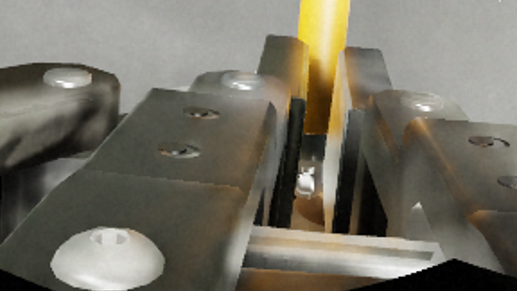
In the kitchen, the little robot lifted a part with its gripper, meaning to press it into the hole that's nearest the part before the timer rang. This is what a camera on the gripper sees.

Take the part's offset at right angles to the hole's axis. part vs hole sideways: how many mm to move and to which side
3.4 mm, right
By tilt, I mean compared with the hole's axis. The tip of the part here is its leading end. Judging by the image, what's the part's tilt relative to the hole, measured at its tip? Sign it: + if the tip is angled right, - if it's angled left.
11°
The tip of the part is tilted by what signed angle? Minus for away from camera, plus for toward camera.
+11°
